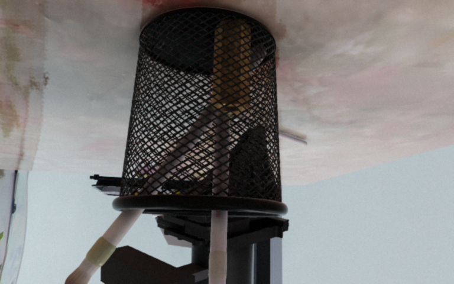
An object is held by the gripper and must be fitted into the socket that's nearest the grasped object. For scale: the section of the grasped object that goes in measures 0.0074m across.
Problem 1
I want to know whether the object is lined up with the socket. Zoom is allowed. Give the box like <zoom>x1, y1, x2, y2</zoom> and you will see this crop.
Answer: <zoom>180, 80, 280, 180</zoom>
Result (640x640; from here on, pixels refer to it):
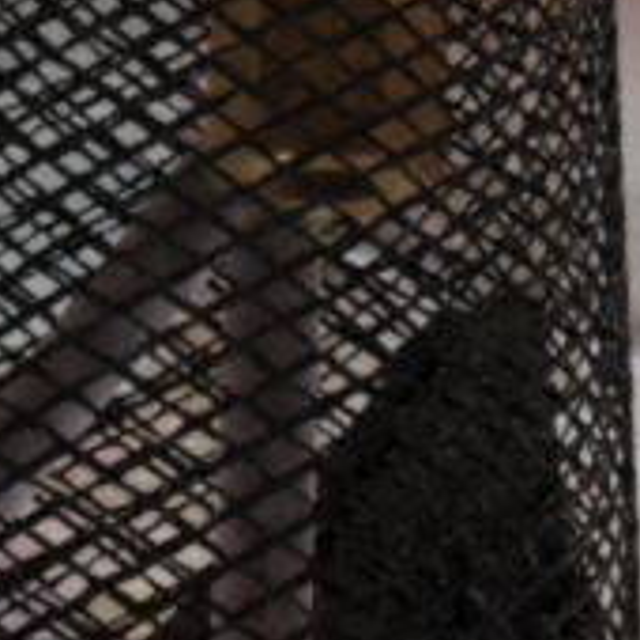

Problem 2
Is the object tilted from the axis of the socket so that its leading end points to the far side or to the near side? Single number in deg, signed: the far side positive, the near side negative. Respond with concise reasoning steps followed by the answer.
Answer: If it were straight, the object would be seen about 73° from end-on
It's seen about 61° from end-on
Its rear end leans 73 - 61 = 12° to the near side, so its leading end points to the far side
So: 12

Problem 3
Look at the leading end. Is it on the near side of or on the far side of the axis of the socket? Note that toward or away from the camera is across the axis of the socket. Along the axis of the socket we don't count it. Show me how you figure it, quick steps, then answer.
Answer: Leading end at [275, 209], socket at [324, 187]
Gap along the axis ≈ 0.8 mm
Pushed straight in, it lands at [275, 199]
Its miss has a component of 13.3 px to the far side
Scale that way ≈ 3.94 px/mm
Offset = 13.3 / 3.94 = 3.4 mm
So: Far side
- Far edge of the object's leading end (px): [275, 228]
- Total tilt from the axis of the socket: 12°
